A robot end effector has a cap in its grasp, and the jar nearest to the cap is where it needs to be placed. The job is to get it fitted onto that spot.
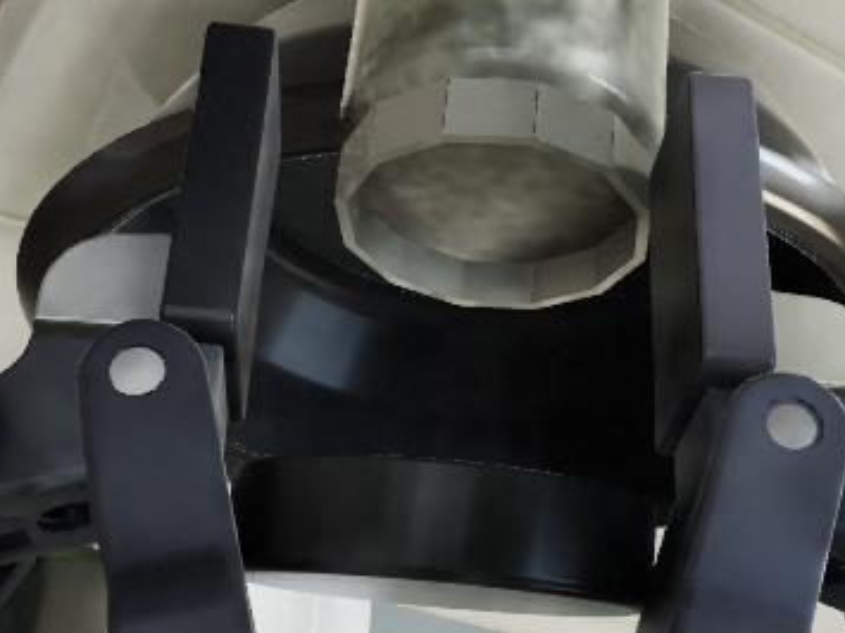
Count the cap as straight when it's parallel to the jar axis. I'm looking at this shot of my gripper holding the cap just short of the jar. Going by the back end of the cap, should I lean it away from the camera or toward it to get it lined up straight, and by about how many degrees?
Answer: Toward the camera, 14°

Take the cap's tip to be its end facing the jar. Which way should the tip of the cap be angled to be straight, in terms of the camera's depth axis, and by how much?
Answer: Away from the camera, 14°

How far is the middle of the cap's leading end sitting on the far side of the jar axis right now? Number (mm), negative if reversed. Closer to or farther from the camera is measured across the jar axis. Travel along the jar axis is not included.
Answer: -6

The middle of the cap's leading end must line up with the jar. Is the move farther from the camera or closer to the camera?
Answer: Farther

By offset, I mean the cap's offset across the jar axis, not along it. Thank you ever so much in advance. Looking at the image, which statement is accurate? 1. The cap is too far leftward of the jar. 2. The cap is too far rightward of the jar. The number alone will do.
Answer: 1

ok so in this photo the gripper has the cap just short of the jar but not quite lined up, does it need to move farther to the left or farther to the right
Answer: farther to the right

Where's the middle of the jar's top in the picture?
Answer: (492, 230)

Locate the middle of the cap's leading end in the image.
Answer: (445, 491)

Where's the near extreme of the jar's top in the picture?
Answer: (502, 134)

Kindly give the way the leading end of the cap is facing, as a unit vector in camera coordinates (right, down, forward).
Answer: [0.09, -0.98, 0.20]

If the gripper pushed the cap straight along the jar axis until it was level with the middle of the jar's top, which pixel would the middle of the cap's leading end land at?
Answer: (474, 199)

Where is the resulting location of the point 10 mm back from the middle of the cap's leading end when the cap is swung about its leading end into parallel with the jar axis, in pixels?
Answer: (437, 581)
